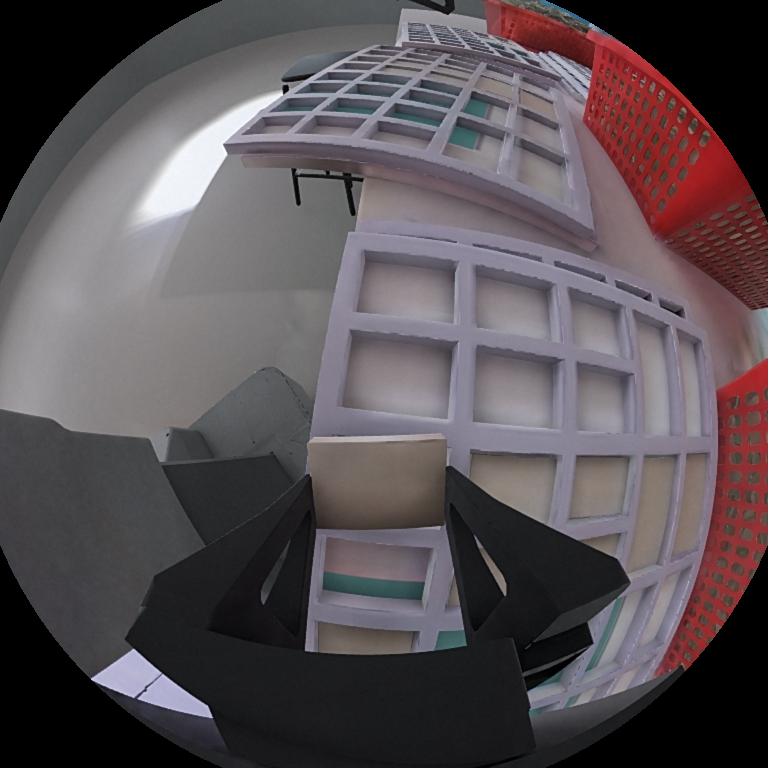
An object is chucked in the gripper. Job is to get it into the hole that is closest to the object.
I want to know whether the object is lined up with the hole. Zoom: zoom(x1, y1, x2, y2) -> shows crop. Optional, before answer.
zoom(250, 360, 480, 590)
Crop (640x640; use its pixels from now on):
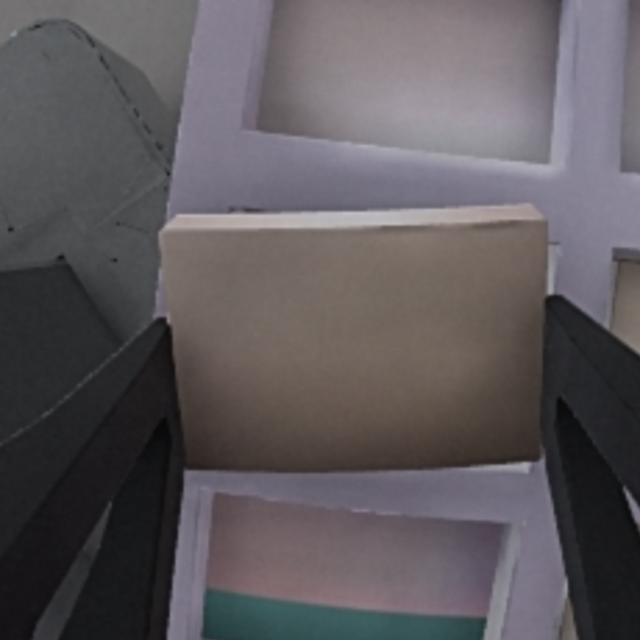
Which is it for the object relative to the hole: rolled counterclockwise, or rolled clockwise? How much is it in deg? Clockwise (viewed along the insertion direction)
8.6° counterclockwise
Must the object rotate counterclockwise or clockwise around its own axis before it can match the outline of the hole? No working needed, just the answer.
Clockwise
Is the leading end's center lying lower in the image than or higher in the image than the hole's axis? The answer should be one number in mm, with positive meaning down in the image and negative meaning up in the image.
-4.9
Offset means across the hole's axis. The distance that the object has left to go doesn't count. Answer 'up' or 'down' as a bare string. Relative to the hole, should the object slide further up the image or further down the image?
down
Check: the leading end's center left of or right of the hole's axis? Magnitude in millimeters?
3.9 mm left
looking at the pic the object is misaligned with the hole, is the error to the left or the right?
to the left
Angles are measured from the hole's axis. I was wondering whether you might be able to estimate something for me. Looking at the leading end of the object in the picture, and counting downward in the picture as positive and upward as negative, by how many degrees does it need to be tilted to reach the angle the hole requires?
+13.1°
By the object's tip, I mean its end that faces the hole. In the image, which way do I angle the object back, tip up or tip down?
Tip down
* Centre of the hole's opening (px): (382,347)
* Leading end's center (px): (358,332)
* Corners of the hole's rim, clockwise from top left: (231,206), (560,244), (530,474), (204,438)
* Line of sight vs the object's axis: 21.2°
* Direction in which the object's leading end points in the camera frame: [-0.01, -0.04, 1.00]
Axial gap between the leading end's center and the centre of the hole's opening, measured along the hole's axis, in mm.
Hard to tell when looking along the axis: probably 4 to 19 mm. A look from the side would settle it.
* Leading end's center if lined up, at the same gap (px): (384,364)
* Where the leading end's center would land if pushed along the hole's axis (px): (359,319)
